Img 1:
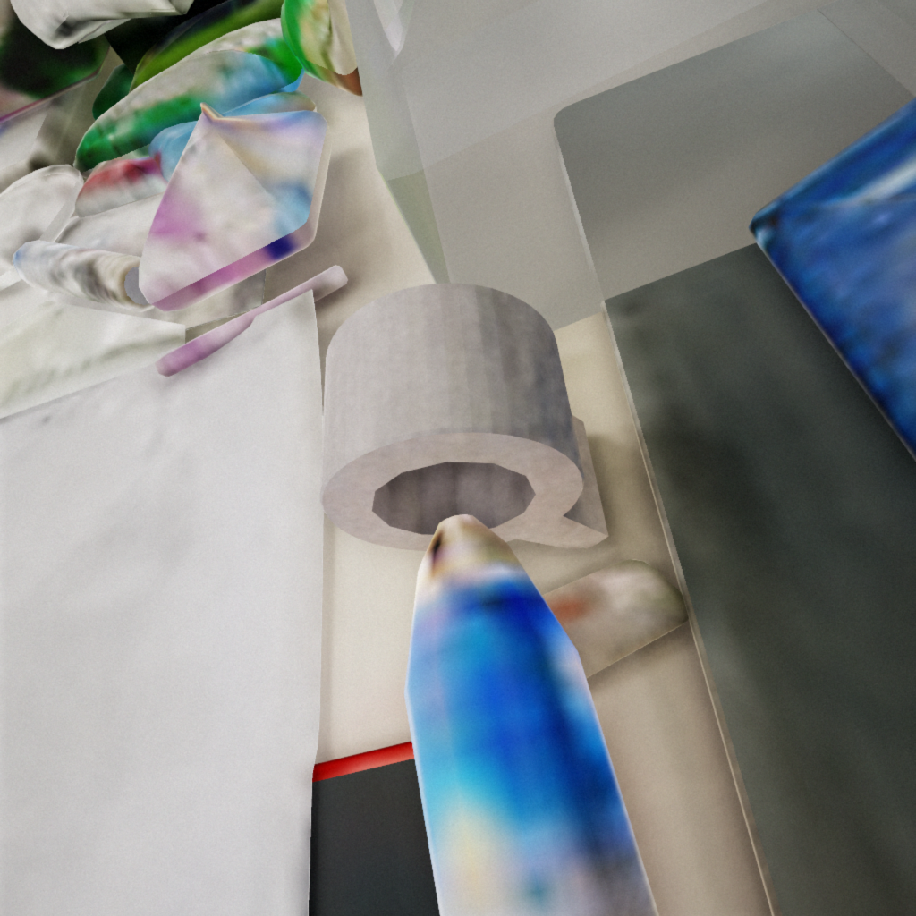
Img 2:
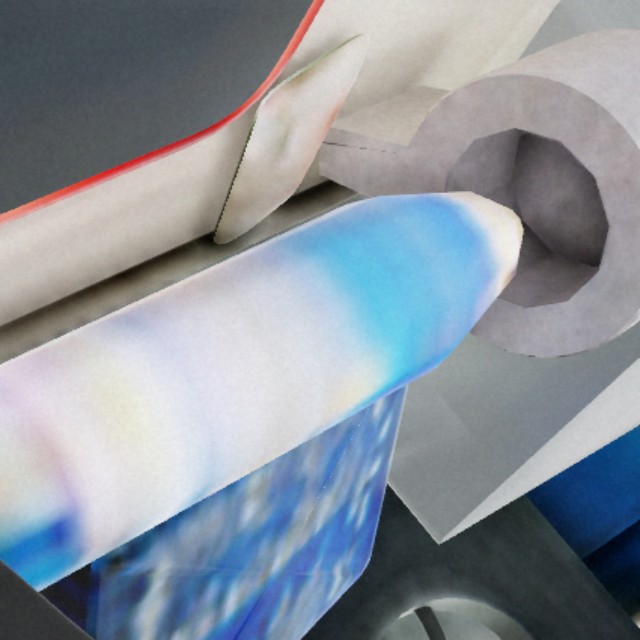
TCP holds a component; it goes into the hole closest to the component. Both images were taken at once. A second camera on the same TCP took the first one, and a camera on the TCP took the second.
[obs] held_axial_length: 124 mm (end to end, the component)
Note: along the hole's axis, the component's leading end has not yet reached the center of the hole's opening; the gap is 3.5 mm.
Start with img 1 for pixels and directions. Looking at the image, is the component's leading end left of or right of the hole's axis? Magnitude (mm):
Right, 0.2 mm

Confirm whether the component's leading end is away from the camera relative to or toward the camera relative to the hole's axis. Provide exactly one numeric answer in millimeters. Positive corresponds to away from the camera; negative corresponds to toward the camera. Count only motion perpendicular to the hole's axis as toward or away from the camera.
0.1

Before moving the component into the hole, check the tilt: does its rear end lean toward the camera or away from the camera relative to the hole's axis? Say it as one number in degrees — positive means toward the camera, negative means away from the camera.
-0.7
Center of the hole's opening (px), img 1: (453, 502)
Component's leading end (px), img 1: (456, 523)
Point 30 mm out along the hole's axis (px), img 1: (470, 708)
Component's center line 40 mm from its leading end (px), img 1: (526, 821)
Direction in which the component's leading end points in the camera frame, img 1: [-0.21, -0.85, 0.49]
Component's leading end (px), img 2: (505, 227)
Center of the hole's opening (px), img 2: (520, 220)
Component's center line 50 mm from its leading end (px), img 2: (232, 366)
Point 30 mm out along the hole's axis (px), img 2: (390, 290)
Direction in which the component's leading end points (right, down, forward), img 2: [0.80, -0.40, 0.44]
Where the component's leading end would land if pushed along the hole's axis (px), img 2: (518, 220)
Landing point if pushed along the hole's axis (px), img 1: (455, 502)
